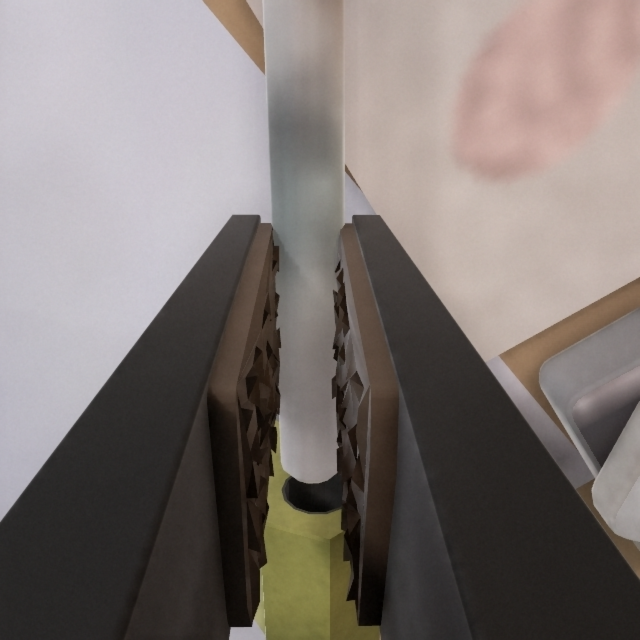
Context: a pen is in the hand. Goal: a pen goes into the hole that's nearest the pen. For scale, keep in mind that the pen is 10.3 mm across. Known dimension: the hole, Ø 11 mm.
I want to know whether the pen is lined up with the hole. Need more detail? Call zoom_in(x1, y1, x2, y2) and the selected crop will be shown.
zoom_in(150, 290, 470, 610)
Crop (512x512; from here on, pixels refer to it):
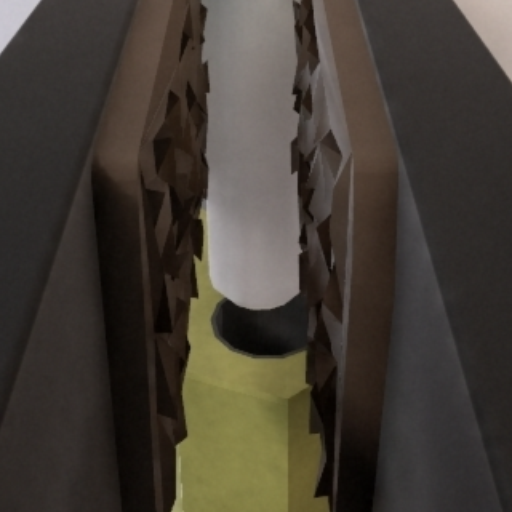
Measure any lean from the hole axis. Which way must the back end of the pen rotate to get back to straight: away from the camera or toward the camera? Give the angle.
Toward the camera, 4°
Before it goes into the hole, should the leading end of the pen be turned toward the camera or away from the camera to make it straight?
away
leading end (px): (260, 291)
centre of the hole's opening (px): (268, 318)
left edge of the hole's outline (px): (215, 319)
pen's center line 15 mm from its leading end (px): (258, 155)
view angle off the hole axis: 51°
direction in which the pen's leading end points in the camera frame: [0.01, 0.96, 0.29]
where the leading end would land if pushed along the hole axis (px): (261, 319)
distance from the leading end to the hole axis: 0.8 mm
